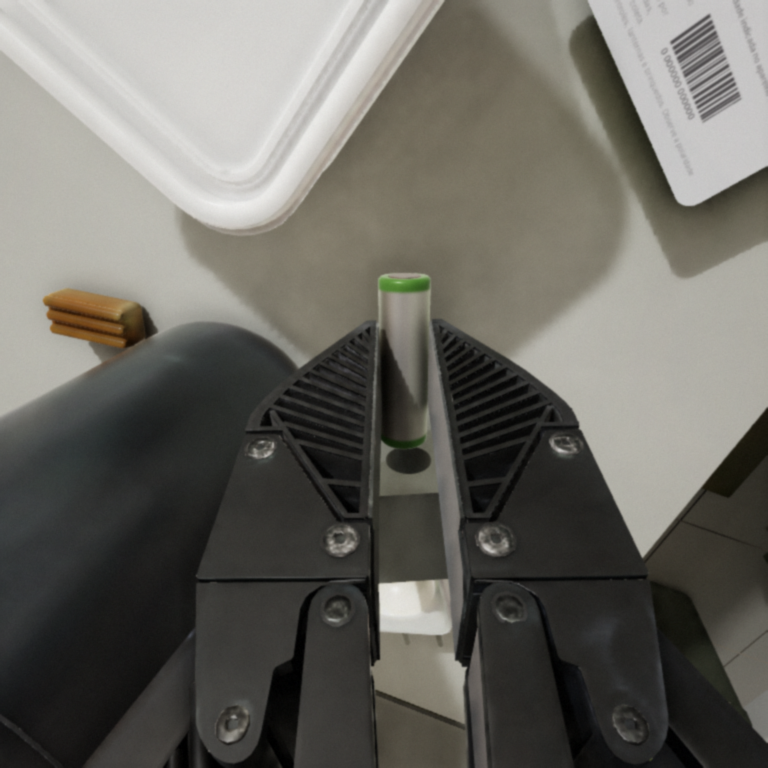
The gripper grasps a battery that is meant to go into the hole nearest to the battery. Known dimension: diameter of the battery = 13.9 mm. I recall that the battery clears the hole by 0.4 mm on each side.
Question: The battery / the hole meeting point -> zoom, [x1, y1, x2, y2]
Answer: [270, 250, 550, 530]
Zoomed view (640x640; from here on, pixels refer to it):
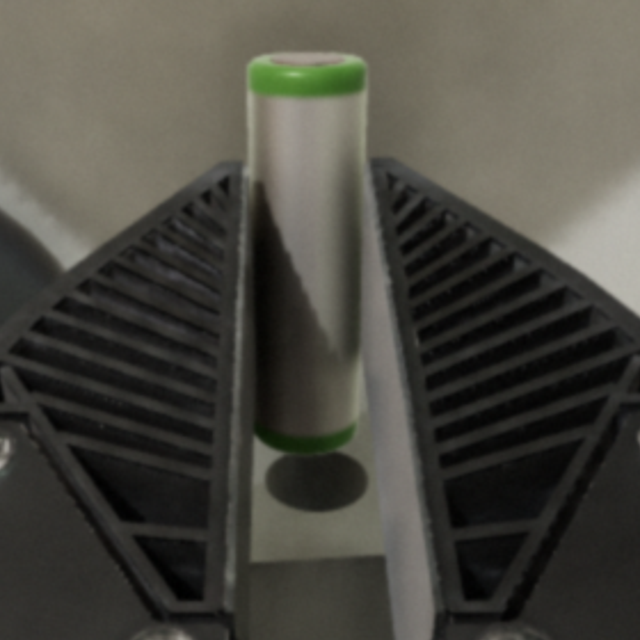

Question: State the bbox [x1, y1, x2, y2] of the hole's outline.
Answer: [264, 448, 368, 512]

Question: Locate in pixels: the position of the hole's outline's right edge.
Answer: [368, 479]

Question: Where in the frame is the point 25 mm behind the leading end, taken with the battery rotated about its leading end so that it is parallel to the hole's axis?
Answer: [305, 271]

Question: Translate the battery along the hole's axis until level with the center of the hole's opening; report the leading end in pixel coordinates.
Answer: [304, 499]

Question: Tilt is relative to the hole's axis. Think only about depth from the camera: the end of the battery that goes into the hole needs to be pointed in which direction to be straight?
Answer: Away from the camera

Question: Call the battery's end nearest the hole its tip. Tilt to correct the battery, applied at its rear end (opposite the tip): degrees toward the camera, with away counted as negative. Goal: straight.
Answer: 6°

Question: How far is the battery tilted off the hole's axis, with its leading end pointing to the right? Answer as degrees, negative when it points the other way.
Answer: 0

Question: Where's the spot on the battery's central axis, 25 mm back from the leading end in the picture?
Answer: [306, 262]

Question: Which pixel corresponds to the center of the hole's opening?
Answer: [316, 479]

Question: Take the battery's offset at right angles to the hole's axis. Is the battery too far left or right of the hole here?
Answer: left

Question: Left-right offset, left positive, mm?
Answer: 1.6 mm

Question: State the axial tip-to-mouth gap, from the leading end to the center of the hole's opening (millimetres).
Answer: 10.1 mm

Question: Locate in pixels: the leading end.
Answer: [304, 439]

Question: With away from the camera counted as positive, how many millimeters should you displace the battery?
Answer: 4.7 mm

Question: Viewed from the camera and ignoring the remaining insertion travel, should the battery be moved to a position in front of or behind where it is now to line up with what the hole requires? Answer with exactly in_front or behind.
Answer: behind

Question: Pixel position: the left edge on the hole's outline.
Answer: [264, 478]
